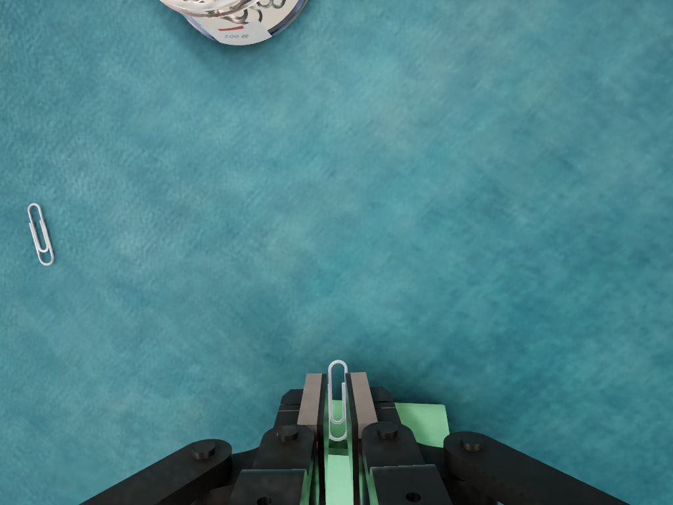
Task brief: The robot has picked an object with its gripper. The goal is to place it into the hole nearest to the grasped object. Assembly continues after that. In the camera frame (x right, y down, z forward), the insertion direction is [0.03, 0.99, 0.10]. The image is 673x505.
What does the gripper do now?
Roll the object 18° clockwise, as seen from its tail end. Then push it straight in.
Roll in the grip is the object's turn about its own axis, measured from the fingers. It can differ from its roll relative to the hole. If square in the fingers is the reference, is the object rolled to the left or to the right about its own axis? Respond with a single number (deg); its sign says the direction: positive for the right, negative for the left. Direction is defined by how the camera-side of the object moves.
8
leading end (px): [338, 440]
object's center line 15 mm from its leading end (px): [337, 398]
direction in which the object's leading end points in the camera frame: [0.03, 0.99, 0.11]
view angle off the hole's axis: 62°
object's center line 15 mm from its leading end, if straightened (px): [337, 397]
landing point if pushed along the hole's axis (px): [338, 443]
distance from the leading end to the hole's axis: 0.3 mm
